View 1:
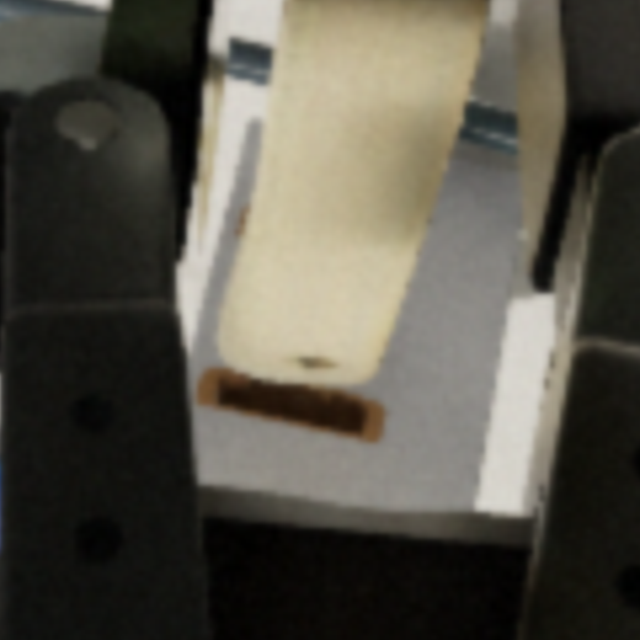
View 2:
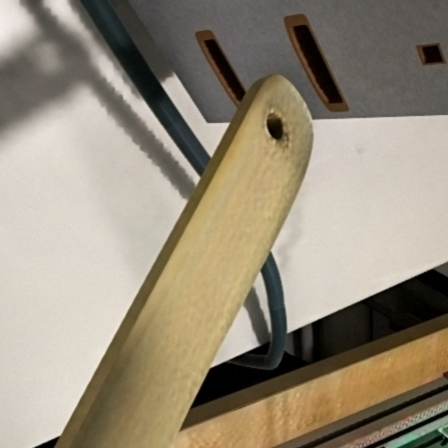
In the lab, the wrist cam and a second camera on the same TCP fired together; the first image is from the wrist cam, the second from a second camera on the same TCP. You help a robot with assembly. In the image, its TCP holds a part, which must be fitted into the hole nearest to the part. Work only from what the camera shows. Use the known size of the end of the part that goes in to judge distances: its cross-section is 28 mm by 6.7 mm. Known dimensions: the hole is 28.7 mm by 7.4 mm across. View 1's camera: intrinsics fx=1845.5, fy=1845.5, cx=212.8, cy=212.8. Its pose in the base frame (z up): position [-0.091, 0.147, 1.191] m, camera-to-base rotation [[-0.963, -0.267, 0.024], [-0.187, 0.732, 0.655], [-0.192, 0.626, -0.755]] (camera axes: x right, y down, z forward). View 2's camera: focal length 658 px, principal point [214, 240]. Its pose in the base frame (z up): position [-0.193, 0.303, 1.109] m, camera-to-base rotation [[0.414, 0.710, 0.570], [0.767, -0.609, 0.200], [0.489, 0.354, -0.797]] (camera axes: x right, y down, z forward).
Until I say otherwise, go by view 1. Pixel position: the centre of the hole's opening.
[291, 401]
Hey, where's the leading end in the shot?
[296, 368]
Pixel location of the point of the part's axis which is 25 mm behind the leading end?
[302, 334]
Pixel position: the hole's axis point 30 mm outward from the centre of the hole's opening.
[301, 333]
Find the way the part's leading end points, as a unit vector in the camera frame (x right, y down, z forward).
[0.00, 0.31, 0.95]
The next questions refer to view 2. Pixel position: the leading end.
[293, 96]
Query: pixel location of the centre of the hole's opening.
[315, 66]
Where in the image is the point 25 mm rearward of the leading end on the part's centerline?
[264, 154]
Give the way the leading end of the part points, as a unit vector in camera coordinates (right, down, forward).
[0.37, -0.75, 0.55]
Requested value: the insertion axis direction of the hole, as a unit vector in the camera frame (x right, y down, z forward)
[0.50, -0.75, 0.42]
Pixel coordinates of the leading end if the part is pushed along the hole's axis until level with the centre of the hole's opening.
[313, 66]
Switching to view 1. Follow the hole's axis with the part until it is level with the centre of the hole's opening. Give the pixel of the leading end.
[292, 398]
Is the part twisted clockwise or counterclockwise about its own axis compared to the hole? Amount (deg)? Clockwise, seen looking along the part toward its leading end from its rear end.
7 degrees counterclockwise
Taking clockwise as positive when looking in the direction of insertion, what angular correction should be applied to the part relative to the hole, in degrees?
7°
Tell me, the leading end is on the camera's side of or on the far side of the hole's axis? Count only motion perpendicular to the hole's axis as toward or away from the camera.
far side
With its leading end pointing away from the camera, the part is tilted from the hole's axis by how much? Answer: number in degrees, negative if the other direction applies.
+11
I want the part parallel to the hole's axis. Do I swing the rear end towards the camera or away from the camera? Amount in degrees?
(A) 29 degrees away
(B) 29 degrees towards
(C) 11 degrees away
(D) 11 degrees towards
C
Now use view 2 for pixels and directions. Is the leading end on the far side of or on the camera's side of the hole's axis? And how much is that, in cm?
0.05 cm to the far side
